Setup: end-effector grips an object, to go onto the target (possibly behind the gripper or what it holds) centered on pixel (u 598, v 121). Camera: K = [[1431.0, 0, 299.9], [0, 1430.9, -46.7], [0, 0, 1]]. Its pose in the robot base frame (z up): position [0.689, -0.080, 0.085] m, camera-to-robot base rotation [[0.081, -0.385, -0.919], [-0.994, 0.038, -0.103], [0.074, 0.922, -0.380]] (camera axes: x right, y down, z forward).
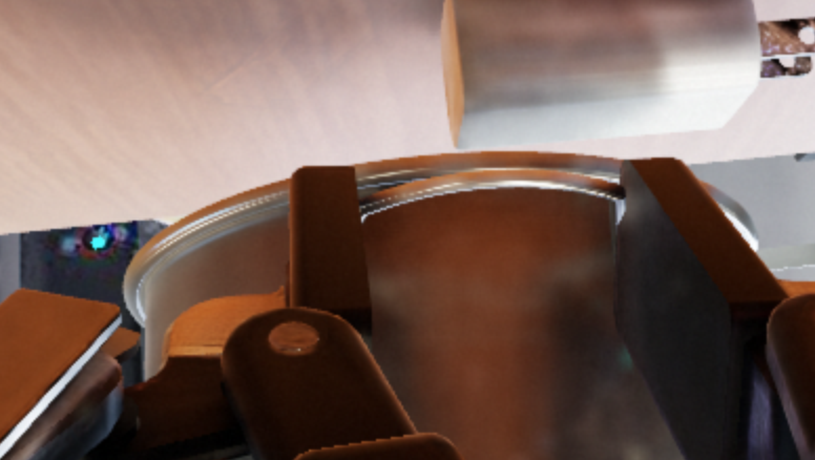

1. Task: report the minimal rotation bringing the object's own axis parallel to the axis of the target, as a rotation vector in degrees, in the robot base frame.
[2, -8, 0]

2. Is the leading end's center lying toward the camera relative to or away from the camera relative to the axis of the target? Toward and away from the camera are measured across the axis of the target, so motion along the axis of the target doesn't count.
toward

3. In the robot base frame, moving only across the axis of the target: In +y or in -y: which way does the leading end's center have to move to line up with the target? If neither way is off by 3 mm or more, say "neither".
-y

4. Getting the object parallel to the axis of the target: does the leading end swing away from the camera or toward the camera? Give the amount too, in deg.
toward, 9°

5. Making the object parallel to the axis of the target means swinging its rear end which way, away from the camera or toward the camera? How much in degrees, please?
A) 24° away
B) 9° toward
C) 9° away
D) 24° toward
C

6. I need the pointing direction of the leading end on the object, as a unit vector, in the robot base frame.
[-0.14, -0.04, -0.99]

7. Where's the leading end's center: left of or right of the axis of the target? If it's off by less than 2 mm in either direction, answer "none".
left

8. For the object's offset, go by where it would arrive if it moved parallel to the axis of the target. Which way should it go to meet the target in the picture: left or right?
Right

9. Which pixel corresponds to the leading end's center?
(436, 273)

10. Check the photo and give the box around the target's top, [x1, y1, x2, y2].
[451, 83, 764, 155]

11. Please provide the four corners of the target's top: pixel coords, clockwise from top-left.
(461, 109), (764, 83), (721, 132), (451, 155)

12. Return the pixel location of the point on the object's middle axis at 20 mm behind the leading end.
(449, 405)

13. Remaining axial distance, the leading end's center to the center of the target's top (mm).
24.5 mm

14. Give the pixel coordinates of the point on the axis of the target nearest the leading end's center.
(622, 268)

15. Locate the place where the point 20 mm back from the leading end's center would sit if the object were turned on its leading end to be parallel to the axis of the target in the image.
(451, 408)

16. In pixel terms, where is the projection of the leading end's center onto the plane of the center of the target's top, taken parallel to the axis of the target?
(419, 120)
